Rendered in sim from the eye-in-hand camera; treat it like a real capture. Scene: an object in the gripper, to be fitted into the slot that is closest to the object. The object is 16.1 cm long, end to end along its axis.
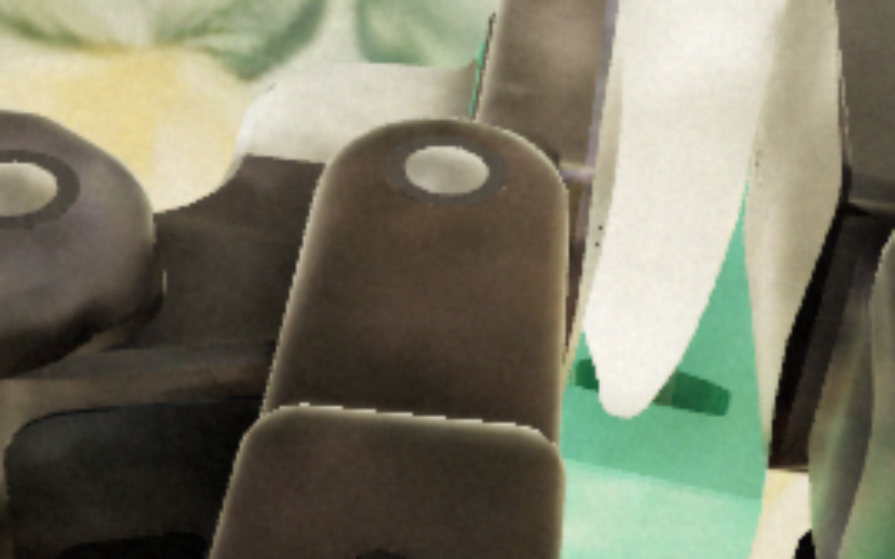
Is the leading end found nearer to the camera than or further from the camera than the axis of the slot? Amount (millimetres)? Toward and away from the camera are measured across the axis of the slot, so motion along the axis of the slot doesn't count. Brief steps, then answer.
Leading end at [622, 405], slot at [652, 383]
Gap along the axis ≈ 3.1 mm
Pushed straight in, it lands at [618, 432]
Its miss has a component of 54.4 px nearer to the camera
Scale that way ≈ 7.18 px/mm
Offset = 54.4 / 7.18 = 7.6 mm
Answer: nearer, 7.6 mm
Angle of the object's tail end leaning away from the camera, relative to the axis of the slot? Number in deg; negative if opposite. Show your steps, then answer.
Leading end at [622, 405]
30 mm back along its center line: [673, 139]
If it were straight, that would be at [675, 109]
The difference has a component of 27.4 px nearer to the camera
At about 6.87 px/mm, that's 27.4 / 6.87 = 4.0 mm
Its tail end leans asin(4.0 / 30) = 8° that way, so its leading end points further from the camera
Answer: -8
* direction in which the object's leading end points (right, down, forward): [-0.15, 0.68, 0.72]
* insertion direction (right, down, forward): [-0.15, 0.77, 0.62]
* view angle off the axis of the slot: 51°
